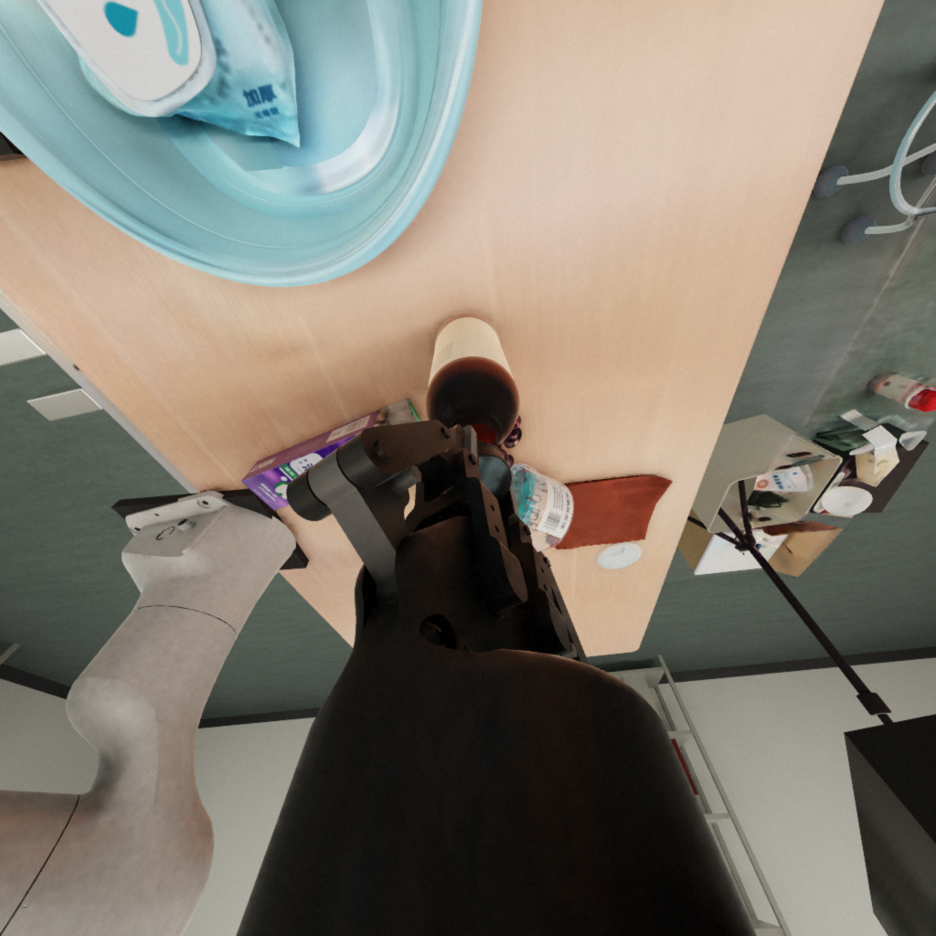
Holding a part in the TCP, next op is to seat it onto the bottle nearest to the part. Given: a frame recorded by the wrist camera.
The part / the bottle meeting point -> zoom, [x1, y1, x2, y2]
[370, 370, 520, 520]
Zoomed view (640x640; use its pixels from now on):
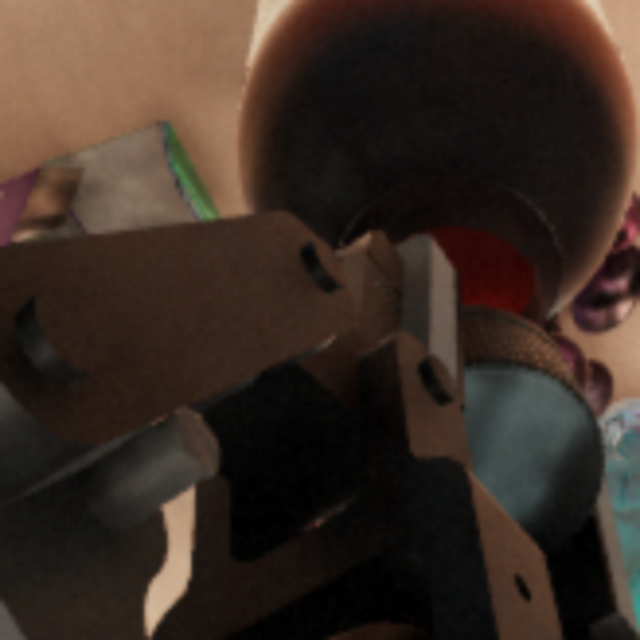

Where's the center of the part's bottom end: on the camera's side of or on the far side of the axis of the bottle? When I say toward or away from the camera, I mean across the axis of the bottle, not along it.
far side

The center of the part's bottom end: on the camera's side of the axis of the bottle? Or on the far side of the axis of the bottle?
far side

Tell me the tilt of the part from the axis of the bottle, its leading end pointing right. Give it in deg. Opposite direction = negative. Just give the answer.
-7

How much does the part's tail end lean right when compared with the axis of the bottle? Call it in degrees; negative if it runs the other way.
7

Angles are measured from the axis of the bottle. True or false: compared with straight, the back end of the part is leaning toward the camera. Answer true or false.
true

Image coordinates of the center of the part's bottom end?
(460, 416)

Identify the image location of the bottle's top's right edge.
(562, 269)

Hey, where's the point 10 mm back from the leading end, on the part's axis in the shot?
(473, 450)

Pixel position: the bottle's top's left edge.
(335, 288)

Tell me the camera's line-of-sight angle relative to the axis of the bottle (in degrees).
33

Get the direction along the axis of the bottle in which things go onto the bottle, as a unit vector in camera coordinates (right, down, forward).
[-0.03, -0.62, 0.78]

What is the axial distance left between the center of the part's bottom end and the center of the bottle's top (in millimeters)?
25

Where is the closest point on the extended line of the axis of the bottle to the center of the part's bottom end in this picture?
(457, 384)

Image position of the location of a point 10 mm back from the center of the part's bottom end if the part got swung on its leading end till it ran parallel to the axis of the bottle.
(464, 466)

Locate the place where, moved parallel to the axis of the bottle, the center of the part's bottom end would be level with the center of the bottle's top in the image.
(451, 309)
